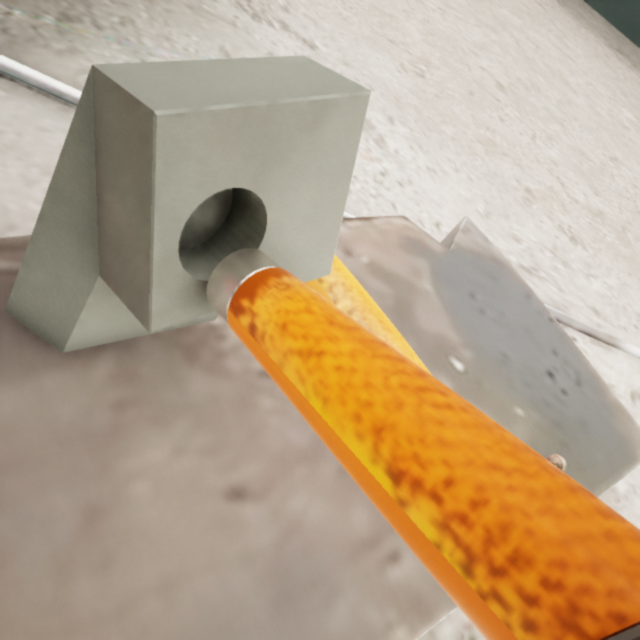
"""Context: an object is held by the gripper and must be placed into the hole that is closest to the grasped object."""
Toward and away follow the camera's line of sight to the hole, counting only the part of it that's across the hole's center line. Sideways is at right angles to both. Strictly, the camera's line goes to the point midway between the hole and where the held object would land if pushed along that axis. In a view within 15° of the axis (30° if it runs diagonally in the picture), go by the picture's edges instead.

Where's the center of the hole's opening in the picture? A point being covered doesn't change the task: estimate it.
(224, 236)

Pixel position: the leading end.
(235, 277)

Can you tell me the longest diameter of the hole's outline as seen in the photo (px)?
105 px

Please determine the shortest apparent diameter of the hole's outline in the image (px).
74 px

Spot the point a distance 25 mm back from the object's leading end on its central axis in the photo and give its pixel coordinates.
(297, 336)

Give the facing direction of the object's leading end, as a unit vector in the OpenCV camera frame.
[-0.61, -0.55, 0.57]

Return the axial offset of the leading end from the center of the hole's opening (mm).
3.2 mm

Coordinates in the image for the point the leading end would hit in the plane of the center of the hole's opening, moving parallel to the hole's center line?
(227, 270)

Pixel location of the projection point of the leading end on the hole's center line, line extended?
(232, 242)

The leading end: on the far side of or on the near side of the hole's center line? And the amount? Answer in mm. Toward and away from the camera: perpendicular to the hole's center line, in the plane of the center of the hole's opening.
Far side, 8.4 mm

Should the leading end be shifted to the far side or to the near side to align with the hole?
Near side

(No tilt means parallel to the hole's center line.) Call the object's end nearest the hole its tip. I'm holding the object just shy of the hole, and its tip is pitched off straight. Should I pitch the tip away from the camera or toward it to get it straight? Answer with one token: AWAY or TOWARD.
TOWARD

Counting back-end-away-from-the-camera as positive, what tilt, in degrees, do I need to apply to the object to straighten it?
2 degrees
